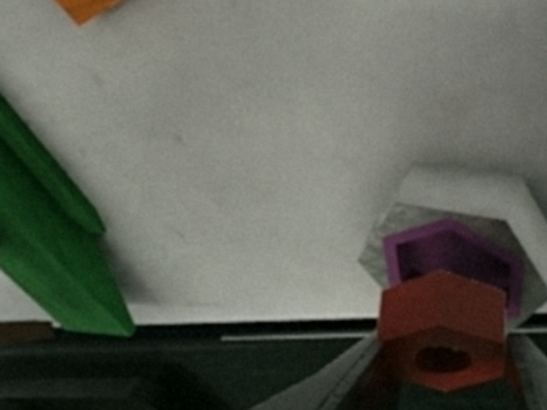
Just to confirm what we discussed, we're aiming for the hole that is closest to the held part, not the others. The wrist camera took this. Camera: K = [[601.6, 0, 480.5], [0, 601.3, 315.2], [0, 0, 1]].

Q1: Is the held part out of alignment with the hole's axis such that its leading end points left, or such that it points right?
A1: Left
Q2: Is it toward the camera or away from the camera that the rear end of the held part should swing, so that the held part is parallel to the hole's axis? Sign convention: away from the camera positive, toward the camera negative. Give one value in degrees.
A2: -4
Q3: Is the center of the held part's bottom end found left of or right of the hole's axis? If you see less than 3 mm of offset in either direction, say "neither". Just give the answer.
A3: neither
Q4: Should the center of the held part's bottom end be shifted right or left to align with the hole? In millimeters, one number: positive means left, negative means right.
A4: 0.6
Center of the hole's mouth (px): [453, 278]
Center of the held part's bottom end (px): [444, 308]
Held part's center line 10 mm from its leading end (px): [443, 346]
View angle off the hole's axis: 50°
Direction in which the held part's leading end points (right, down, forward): [0.00, -0.85, 0.52]
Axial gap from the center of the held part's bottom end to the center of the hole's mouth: 10.6 mm
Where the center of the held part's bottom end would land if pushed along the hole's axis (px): [455, 277]
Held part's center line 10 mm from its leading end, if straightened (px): [432, 342]
